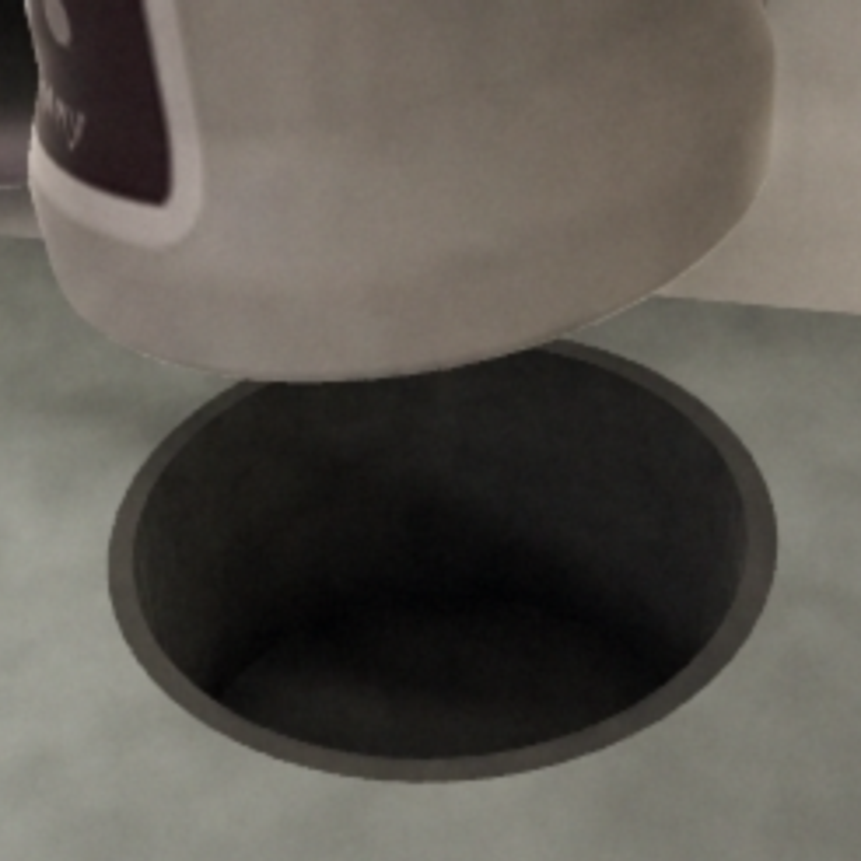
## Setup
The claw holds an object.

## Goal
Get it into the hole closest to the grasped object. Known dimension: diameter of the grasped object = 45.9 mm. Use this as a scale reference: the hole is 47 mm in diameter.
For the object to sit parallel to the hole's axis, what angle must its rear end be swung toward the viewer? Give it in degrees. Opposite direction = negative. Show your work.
If it were straight, the object would be seen about 58° from end-on
It's seen about 63° from end-on
Its rear end leans 63 - 58 = 5° away from the viewer, so its leading end points toward the viewer
So: 5
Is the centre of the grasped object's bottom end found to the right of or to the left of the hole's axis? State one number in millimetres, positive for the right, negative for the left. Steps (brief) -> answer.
Leading end at (394, 191), hole at (427, 525)
Gap along the axis ≈ 30.0 mm
Pushed straight in, it lands at (411, 527)
Its miss has a component of 16.0 px to the left
Scale that way ≈ 13.06 px/mm
Offset = 16.0 / 13.06 = 1.2 mm
So: -1.2
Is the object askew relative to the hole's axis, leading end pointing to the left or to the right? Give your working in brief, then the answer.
Leading end at (394, 191)
10 mm back along its center line: (377, 42)
If it were straight, that would be at (387, 46)
The difference has a component of 10.0 px to the left
At about 16.75 px/mm, that's 10.0 / 16.75 = 0.6 mm
Its rear end leans asin(0.6 / 10) = 3° that way, so its leading end points to the right
So: right
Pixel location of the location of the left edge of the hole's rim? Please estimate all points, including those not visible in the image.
(131, 541)
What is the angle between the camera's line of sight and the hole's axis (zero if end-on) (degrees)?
47
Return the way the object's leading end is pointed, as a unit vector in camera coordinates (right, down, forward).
[0.23, 0.74, 0.64]
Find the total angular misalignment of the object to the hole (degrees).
6
